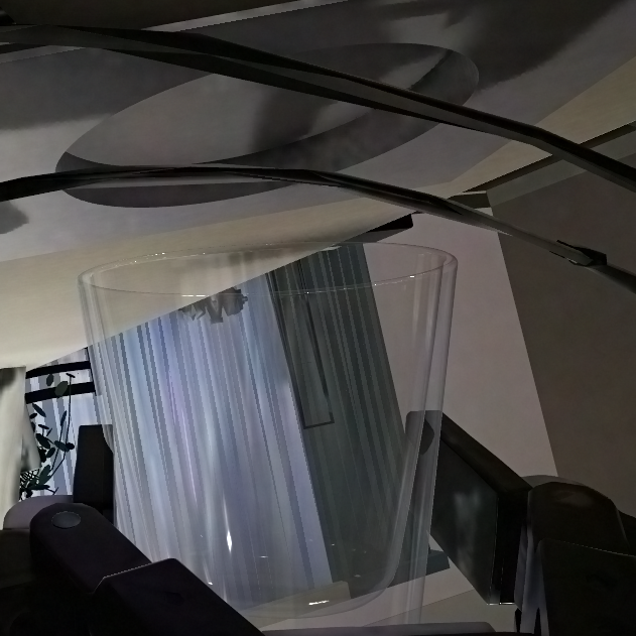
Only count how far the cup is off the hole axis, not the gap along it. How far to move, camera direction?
15.1 mm toward the camera.
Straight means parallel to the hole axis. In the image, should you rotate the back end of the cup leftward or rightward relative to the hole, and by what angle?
Rightward, 9°
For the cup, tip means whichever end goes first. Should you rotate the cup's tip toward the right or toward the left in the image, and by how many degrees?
Toward the left, 9°
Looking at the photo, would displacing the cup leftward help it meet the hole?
No
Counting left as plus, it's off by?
4.9 mm
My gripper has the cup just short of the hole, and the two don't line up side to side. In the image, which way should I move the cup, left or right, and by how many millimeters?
Right, 4.9 mm
